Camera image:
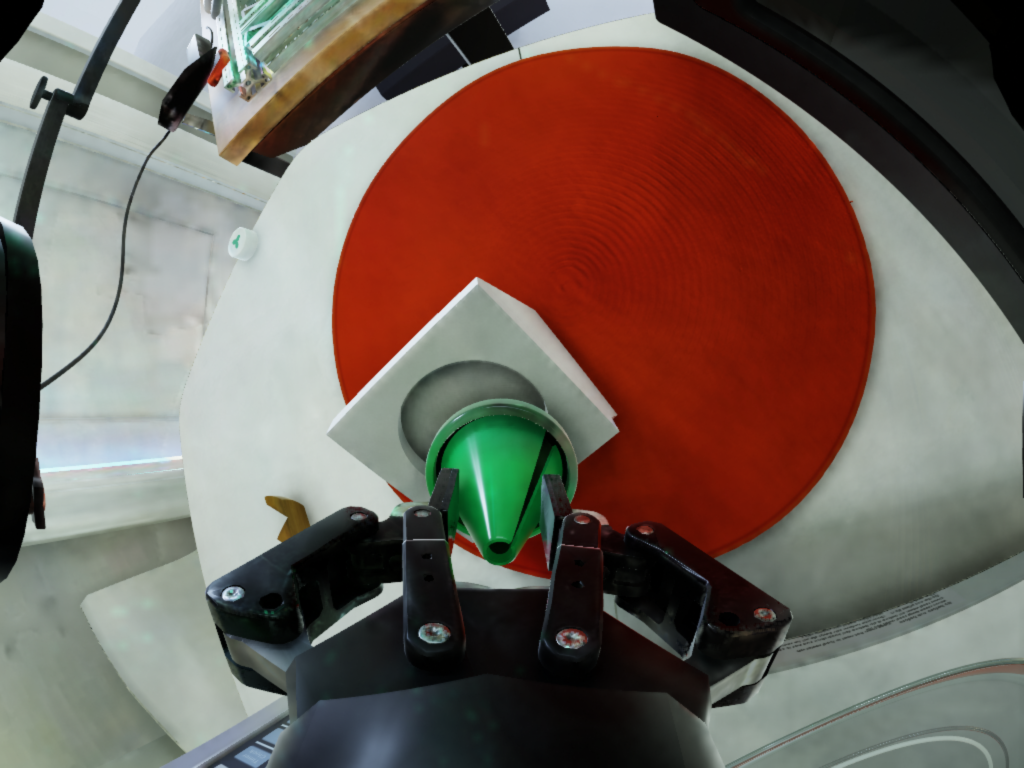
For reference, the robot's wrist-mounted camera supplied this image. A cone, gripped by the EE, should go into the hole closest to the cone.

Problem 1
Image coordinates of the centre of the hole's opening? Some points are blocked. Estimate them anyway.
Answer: [473, 430]

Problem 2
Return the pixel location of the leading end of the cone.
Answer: [501, 469]

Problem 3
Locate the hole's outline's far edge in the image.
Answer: [480, 490]

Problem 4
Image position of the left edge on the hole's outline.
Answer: [398, 437]

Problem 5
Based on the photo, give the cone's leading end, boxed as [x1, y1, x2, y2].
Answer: [428, 398, 575, 532]

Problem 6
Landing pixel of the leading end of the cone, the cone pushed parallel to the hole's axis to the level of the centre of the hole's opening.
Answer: [500, 459]

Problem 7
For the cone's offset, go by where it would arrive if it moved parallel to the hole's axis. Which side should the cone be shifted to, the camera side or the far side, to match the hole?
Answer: The camera side, 17.6 mm.

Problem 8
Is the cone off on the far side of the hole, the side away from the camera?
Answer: Yes

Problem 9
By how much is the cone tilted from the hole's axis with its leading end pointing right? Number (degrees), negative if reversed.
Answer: 4

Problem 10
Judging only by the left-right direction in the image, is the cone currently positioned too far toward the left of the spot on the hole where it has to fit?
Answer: No

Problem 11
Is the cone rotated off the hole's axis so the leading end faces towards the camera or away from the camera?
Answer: Away
